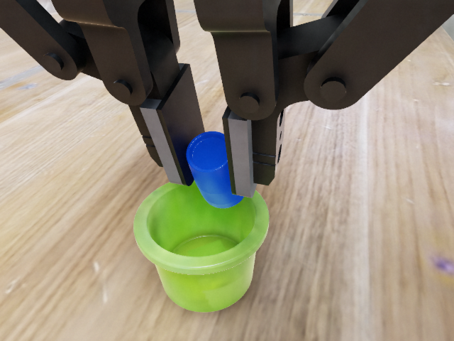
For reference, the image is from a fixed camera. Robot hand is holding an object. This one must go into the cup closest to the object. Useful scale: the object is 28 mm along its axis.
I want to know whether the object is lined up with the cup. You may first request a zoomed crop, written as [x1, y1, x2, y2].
[50, 61, 330, 341]
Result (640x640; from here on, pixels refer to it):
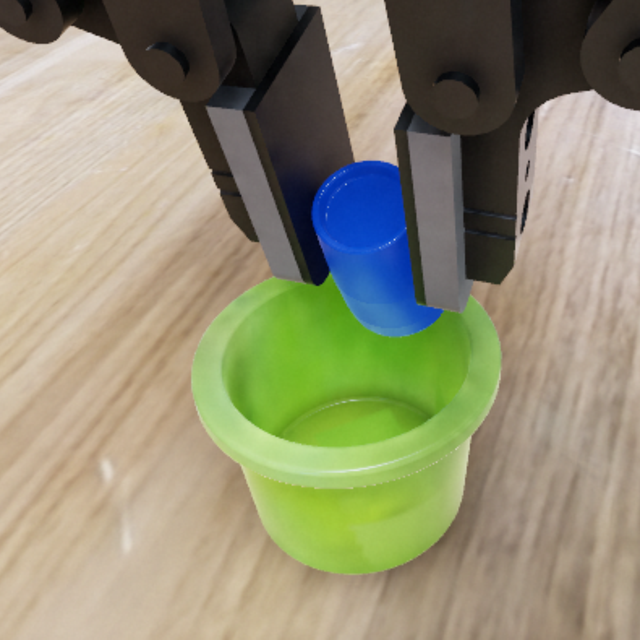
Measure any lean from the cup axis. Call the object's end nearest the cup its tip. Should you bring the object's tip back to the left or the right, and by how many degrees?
The left, 11°
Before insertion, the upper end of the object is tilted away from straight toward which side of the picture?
Left
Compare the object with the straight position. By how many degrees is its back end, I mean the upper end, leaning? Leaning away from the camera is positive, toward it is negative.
-25°
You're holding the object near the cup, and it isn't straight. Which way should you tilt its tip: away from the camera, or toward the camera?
toward
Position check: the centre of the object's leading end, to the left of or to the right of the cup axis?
Right
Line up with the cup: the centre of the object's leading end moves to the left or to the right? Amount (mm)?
Left, 9.7 mm
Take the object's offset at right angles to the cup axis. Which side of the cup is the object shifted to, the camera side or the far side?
The far side, 8.5 mm.
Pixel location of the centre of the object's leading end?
(399,287)
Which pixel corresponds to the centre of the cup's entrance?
(346,347)
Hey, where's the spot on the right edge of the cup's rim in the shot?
(470,337)
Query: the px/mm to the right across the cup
6.0
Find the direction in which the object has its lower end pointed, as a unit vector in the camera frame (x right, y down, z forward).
[0.18, 0.47, 0.87]
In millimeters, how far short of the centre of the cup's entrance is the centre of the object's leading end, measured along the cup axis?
5.1 mm
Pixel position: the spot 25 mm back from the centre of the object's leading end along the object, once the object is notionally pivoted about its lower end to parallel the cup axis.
(394,160)
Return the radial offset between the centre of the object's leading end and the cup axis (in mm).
12.9 mm
